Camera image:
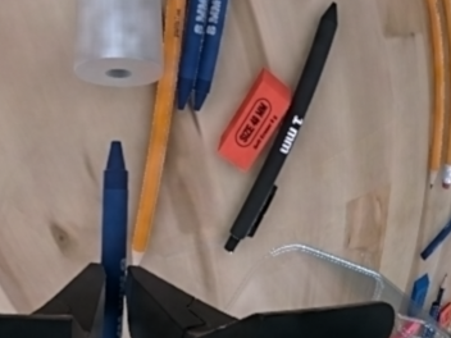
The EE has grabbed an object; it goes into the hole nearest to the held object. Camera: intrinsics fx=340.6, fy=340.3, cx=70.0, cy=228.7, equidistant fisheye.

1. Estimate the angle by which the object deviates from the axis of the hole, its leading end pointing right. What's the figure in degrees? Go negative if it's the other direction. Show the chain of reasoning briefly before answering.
Leading end at [116, 140]
50 mm back along its center line: [111, 299]
If it were straight, that would be at [109, 299]
The difference has a component of 2.7 px right
At about 3.11 px/mm, that's 2.7 / 3.11 = 0.9 mm
Its tail end leans asin(0.9 / 50) = 1° that way, so its leading end points left
Answer: -1

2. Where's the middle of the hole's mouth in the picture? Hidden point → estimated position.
[118, 73]

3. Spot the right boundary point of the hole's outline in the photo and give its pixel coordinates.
[132, 74]

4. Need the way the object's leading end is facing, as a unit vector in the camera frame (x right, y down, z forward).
[0.01, -0.99, -0.12]

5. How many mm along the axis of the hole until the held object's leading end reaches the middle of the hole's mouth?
22.7 mm

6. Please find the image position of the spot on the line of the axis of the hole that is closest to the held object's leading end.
[117, 141]

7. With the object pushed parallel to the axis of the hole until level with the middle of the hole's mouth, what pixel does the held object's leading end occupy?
[117, 71]
